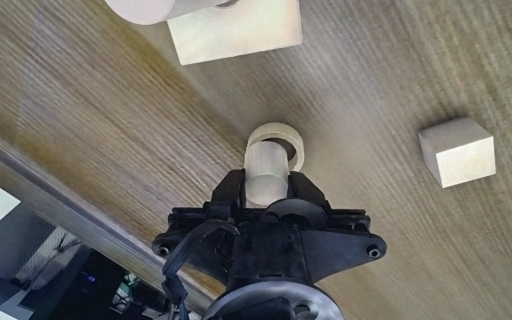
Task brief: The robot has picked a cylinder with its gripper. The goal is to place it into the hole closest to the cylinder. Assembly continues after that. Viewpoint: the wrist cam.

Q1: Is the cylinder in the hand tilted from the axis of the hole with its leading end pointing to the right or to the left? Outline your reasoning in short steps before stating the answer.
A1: Leading end at [265, 157]
30 mm back along its center line: [266, 189]
If it were straight, that would be at [263, 184]
The difference has a component of 3.9 px to the right
At about 1.63 px/mm, that's 3.9 / 1.63 = 2.4 mm
Its back end leans asin(2.4 / 30) = 5° that way, so its leading end points to the left
Final answer: Left
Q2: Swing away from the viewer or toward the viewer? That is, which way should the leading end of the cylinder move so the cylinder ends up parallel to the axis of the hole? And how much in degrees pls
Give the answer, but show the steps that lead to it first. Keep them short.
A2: If it were straight, the cylinder would be seen about 33° from end-on
It's seen about 42° from end-on
Its back end leans 42 - 33 = 9° away from the viewer, so its leading end points toward the viewer
Final answer: 9° away
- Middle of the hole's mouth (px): [274, 158]
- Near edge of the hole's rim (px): [276, 137]
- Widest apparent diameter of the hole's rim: 46 px
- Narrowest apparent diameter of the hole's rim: 38 px
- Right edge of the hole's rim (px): [297, 160]
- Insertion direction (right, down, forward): [0.09, -0.55, 0.83]
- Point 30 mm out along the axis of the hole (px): [272, 184]
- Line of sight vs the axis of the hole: 33°
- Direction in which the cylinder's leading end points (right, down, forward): [0.02, -0.67, 0.74]
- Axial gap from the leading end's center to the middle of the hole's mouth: 4.5 mm
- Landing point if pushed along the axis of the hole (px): [266, 153]
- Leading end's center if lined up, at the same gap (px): [274, 161]
